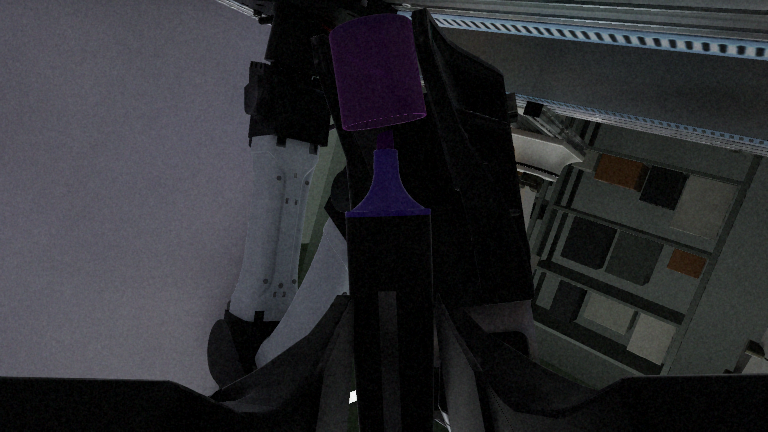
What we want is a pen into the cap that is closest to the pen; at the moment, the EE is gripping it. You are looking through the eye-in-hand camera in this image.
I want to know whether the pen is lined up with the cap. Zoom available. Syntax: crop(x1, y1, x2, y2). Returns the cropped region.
crop(320, 70, 480, 230)
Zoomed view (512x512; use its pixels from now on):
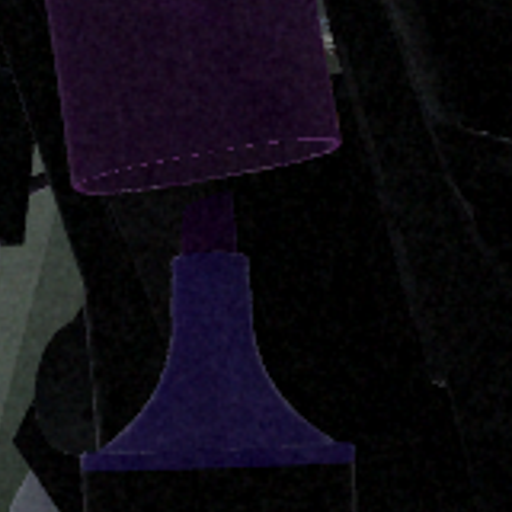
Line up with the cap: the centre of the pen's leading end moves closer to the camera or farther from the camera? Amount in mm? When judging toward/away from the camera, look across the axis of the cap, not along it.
closer, 1.9 mm
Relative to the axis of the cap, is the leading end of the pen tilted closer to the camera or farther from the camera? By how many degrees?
farther, 1 degree
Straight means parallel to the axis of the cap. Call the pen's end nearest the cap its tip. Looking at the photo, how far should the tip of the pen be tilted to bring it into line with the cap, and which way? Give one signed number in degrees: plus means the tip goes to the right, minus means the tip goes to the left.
-7°
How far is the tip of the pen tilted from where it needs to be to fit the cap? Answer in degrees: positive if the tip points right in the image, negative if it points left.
+7°
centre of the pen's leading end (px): [208, 191]
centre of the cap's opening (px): [206, 166]
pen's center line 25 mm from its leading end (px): [217, 439]
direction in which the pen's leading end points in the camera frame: [-0.04, -1.00, -0.02]
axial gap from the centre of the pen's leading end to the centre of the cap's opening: 2.1 mm
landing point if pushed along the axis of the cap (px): [204, 170]
